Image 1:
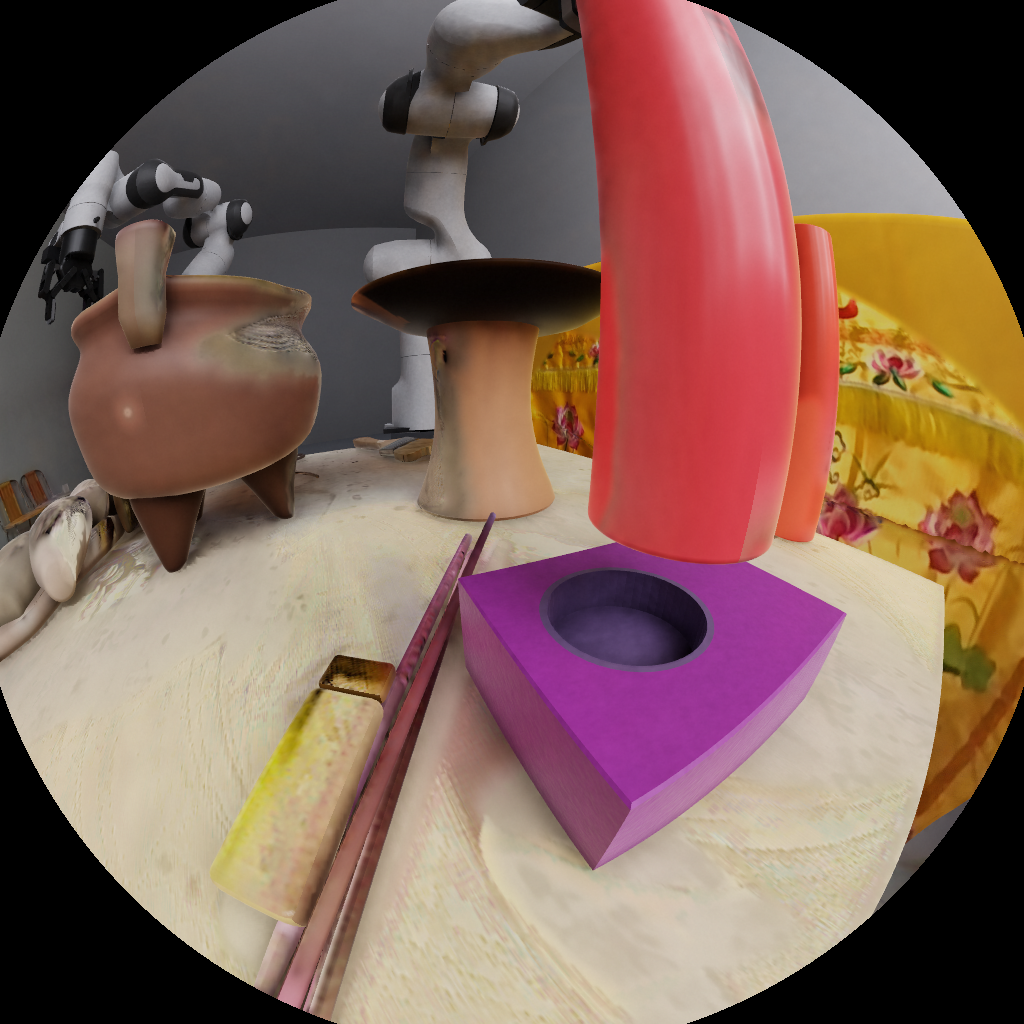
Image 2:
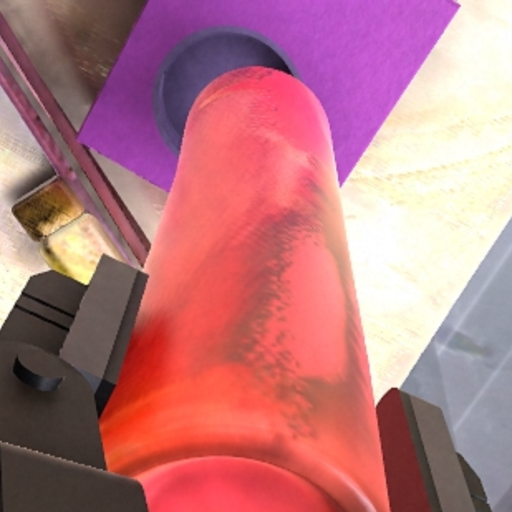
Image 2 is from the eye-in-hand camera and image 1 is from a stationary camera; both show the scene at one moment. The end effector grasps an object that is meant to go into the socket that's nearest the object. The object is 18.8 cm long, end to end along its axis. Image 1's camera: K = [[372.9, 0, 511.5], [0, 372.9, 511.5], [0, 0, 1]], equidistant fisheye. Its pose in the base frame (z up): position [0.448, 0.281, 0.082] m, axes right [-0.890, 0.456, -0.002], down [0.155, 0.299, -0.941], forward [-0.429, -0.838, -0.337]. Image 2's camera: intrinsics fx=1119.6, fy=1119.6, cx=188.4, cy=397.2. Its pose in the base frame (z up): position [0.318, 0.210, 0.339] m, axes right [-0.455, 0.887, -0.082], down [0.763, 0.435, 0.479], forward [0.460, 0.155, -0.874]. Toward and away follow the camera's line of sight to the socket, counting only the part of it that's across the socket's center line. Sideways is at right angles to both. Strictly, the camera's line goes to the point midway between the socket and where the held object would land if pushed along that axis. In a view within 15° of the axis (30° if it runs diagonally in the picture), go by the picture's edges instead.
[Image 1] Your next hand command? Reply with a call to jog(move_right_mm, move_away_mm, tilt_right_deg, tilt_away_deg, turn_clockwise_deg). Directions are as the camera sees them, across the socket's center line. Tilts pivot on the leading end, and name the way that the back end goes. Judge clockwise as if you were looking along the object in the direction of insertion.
jog(-7.9, 4.3, 0, -1, 0)
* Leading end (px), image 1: (679, 524)
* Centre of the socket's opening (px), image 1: (628, 609)
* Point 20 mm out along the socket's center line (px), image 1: (640, 530)
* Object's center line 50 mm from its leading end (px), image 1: (693, 262)
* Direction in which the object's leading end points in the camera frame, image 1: [-0.01, 0.95, 0.32]
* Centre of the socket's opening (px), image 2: (228, 104)
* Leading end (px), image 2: (257, 139)
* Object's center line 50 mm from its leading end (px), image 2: (249, 198)
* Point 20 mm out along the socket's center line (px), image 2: (224, 123)
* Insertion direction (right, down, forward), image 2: [0.08, -0.48, 0.87]
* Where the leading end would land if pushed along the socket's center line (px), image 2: (259, 114)
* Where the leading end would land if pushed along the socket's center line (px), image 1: (659, 626)
